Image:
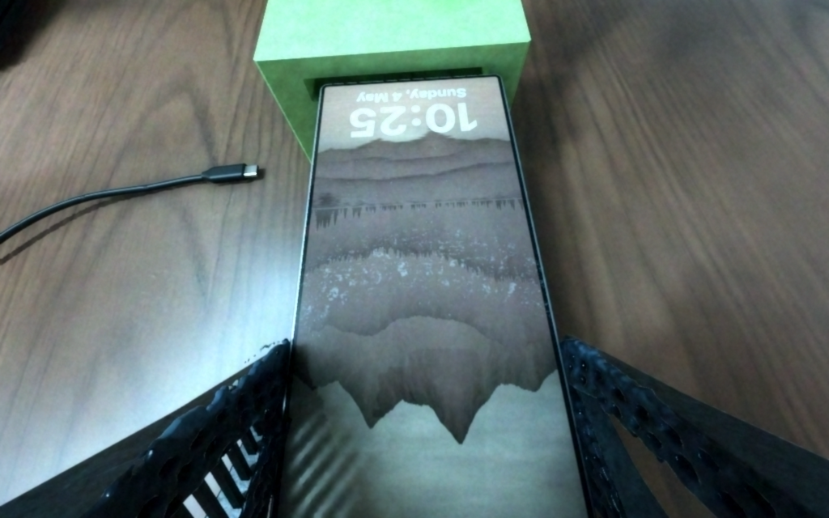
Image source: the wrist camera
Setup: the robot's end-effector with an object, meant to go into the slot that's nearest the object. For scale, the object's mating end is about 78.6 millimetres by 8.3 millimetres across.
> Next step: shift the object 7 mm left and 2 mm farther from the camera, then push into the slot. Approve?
Yes. It's already straight, so go ahead.
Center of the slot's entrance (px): (396, 84)
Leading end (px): (412, 86)
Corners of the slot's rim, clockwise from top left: (302, 78), (489, 66), (485, 90), (312, 101)
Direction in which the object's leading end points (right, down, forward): [-0.02, -0.92, 0.38]
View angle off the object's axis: 38 deg
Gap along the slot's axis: 3 mm
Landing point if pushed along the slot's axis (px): (412, 80)
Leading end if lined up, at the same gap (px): (396, 90)
